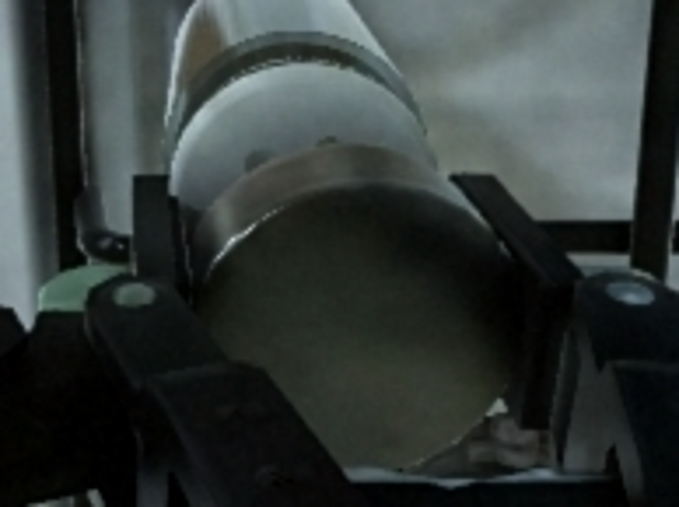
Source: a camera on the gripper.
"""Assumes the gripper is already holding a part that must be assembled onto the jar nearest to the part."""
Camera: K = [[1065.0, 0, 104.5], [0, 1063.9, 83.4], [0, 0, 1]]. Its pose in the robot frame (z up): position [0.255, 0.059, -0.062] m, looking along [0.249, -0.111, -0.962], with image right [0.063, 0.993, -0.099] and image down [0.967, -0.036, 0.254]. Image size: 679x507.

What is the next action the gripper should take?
Swing the part's rear end 5 deg to the left and 5 deg toward the viewer, pivoting on its leading end. Move the part 1.3 mm to the left and 10.3 mm toward the viewer. Then slide it straight on.

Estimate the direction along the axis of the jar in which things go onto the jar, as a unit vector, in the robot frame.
[0.00, 0.00, -1.00]

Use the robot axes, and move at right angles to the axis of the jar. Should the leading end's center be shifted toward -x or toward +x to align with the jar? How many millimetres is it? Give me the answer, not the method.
9.8 mm -x

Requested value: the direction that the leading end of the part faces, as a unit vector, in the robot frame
[-0.07, -0.11, -0.99]

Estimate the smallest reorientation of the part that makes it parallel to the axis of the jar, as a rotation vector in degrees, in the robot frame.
[6, -4, 0]
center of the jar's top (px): [304, 204]
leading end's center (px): [333, 285]
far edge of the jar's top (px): [333, 325]
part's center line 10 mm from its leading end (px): [349, 323]
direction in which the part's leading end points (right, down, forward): [-0.01, -0.32, 0.95]
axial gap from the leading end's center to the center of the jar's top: 6.5 mm
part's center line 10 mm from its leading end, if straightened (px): [341, 319]
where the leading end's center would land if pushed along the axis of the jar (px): [328, 266]
